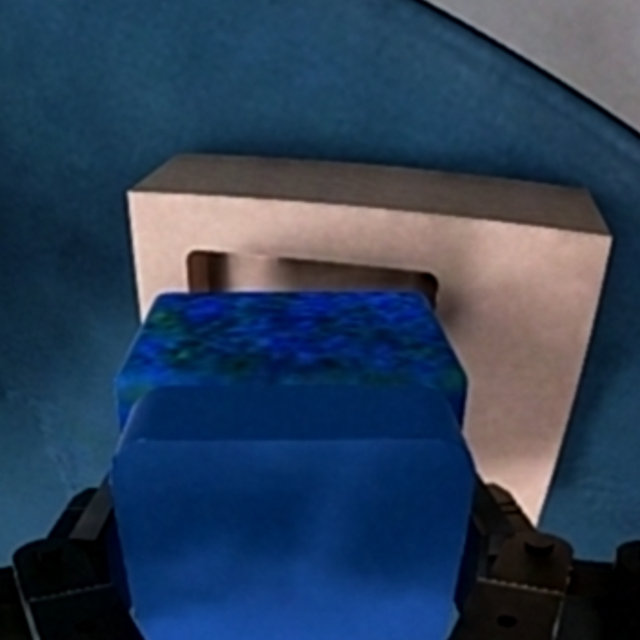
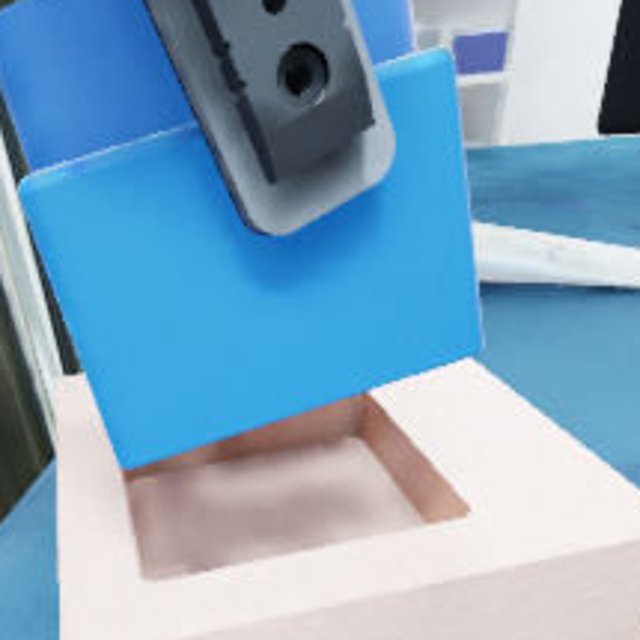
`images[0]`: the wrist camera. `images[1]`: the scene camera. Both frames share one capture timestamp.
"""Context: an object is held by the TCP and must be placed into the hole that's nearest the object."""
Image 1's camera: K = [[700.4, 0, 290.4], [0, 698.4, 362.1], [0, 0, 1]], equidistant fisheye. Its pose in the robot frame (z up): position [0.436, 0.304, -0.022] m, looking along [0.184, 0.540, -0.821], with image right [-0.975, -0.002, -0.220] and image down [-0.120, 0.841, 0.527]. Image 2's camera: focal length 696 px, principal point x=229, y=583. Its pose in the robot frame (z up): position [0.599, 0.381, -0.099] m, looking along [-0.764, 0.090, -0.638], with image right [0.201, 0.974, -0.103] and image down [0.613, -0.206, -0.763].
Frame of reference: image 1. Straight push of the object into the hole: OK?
Not yet. Tilt the object's back end 10 degrees to the left and 11 degrees away from the viewer, pivoting on its leading end. Then guide it straight in.
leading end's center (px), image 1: x=290, y=412
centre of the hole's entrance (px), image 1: x=307, y=369
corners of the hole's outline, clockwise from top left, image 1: x=185, y=248, x=440, y=273, x=414, y=475, x=201, y=444
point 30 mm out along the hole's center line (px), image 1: x=281, y=436
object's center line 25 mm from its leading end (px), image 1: x=291, y=468
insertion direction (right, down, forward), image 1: [0.22, -0.53, 0.82]
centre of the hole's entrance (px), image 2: x=269, y=465
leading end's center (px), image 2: x=264, y=379
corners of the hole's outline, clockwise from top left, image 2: x=113, y=427, x=359, y=381, x=477, y=515, x=139, y=585
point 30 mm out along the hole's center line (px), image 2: x=259, y=330
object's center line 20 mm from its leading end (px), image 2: x=239, y=276
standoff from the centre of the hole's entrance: 20 mm
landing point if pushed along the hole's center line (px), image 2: x=271, y=464
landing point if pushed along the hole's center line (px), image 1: x=306, y=370

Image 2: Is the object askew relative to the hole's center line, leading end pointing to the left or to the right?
right
